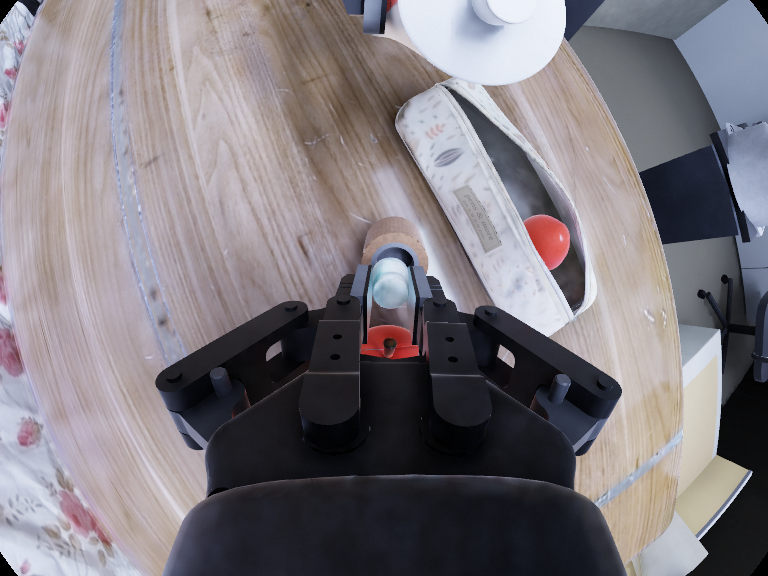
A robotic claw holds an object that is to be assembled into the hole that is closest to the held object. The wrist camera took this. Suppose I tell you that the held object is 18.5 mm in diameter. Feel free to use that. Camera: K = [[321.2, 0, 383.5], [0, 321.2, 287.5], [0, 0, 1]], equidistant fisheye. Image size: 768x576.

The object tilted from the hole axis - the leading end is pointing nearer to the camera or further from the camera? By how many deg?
0°

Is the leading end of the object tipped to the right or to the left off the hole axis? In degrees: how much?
0°

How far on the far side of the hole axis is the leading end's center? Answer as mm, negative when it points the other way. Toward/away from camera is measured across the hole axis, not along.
3

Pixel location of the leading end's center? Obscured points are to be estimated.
(390, 274)

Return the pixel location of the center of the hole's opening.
(394, 265)

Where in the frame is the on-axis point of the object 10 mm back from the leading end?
(390, 283)

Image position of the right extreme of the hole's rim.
(414, 265)

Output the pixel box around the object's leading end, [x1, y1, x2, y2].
[371, 257, 408, 291]

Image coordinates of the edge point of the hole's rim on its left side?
(375, 265)

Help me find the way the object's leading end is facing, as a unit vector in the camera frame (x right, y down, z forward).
[0.01, -0.46, 0.89]

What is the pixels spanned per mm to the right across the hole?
2.0

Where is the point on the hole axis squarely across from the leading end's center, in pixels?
(395, 268)

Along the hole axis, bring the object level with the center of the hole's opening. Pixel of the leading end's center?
(390, 271)

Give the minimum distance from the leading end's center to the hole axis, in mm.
4
